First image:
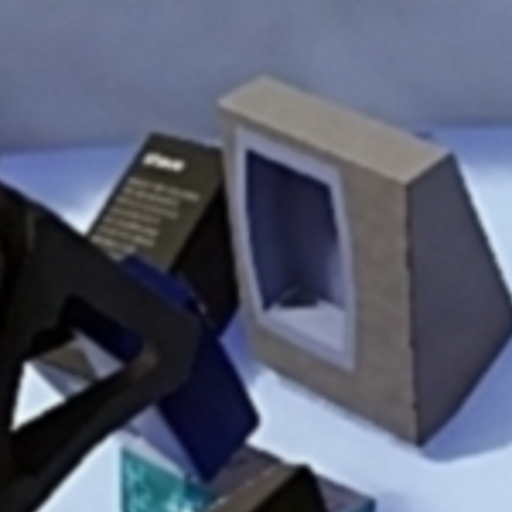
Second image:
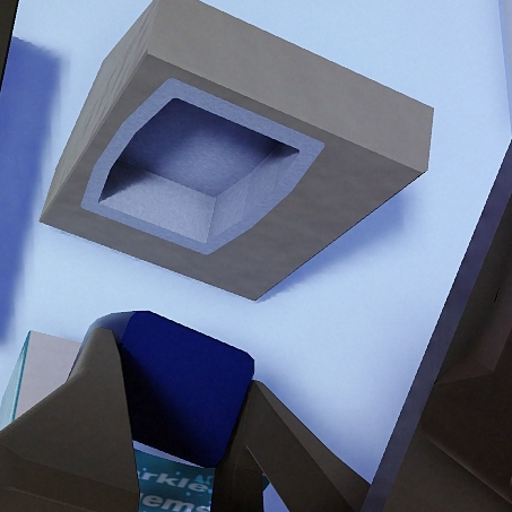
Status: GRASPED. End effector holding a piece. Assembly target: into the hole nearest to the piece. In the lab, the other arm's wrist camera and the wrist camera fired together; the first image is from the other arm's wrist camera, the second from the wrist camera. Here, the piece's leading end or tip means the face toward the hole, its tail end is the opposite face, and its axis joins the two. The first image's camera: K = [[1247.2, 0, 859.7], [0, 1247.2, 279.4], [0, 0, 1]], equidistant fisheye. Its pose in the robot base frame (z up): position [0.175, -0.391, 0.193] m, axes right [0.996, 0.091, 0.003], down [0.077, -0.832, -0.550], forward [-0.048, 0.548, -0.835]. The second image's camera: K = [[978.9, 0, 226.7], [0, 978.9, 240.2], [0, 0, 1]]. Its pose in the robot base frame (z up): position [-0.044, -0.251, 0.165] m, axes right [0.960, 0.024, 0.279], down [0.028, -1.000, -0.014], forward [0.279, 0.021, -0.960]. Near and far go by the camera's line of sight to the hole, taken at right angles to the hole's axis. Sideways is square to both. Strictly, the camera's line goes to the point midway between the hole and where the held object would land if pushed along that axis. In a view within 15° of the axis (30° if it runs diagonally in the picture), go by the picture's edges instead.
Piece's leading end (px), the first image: (198, 338)
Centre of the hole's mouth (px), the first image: (294, 252)
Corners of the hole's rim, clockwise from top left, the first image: (239, 144), (336, 187), (349, 356), (258, 309)
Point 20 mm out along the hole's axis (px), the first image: (242, 290)
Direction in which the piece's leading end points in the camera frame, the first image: [0.46, -0.66, 0.60]
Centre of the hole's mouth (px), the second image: (191, 178)
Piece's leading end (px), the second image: (167, 337)
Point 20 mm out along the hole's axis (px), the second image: (173, 252)
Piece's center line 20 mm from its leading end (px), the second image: (133, 425)
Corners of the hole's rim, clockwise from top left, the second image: (163, 92), (310, 154), (212, 246), (88, 199)
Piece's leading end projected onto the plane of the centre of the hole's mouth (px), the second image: (202, 185)
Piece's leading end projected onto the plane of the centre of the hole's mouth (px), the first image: (303, 260)

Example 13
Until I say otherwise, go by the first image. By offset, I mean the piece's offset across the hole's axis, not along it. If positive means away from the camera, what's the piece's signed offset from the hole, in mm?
-1.7 mm

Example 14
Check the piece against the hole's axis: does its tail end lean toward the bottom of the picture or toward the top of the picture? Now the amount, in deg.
Down, 8 degrees

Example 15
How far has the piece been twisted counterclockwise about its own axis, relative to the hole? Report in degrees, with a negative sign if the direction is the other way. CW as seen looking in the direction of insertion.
2

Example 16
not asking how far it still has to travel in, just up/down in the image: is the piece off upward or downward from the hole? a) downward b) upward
a

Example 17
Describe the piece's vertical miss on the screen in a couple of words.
Too far down

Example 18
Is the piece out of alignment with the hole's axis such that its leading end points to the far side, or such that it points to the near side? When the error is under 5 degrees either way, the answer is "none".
Near side

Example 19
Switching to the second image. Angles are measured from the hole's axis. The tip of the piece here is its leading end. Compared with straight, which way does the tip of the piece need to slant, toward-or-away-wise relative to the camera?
Away from the camera

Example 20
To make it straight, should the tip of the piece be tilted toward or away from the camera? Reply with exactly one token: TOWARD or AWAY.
AWAY
